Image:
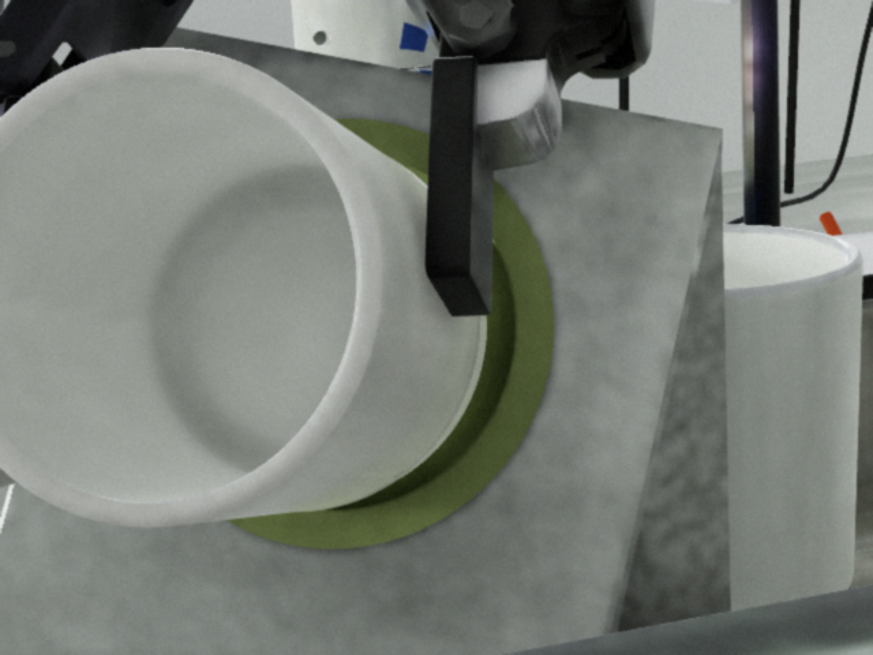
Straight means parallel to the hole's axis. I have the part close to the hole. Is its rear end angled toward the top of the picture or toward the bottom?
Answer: Bottom

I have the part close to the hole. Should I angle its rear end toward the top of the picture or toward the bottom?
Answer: Top

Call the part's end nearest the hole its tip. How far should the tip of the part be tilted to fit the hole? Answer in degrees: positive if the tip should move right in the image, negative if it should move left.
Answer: -4°

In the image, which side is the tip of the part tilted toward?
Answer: Right

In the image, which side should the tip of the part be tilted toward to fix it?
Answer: Left

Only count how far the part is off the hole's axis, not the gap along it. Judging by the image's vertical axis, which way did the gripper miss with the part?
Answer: Down

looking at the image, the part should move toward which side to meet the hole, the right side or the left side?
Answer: the right side

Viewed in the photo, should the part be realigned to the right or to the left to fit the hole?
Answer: Right
